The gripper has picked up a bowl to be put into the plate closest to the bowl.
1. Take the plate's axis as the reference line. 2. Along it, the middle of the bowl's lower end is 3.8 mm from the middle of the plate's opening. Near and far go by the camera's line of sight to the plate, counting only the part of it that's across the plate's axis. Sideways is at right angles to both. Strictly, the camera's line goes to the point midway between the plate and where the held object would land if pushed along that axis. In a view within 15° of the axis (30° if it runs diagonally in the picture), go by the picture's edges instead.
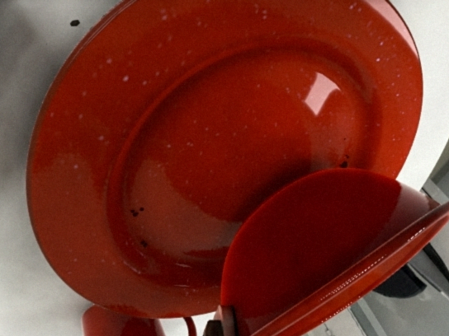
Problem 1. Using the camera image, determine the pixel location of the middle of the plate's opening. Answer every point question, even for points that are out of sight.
(287, 197)

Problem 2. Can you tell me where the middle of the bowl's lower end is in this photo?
(295, 223)

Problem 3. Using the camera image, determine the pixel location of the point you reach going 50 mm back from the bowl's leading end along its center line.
(338, 285)

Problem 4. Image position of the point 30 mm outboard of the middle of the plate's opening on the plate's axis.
(316, 234)

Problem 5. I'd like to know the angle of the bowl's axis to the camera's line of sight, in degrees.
66°

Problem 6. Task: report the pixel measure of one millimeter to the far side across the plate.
0.9

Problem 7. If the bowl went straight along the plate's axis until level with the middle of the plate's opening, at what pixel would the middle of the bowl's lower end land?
(292, 219)

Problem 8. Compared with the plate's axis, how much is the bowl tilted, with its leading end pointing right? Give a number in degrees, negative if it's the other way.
0

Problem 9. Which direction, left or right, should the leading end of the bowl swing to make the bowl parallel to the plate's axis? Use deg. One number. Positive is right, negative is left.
0

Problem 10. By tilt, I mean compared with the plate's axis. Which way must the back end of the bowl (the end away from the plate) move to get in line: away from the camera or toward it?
Toward it

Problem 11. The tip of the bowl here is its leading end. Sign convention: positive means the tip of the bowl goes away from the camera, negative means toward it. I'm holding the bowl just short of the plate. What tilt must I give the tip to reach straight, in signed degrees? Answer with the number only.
4

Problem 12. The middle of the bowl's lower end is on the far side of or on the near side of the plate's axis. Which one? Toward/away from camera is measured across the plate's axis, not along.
far side

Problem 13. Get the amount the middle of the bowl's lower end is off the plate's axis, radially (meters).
0.0262 m
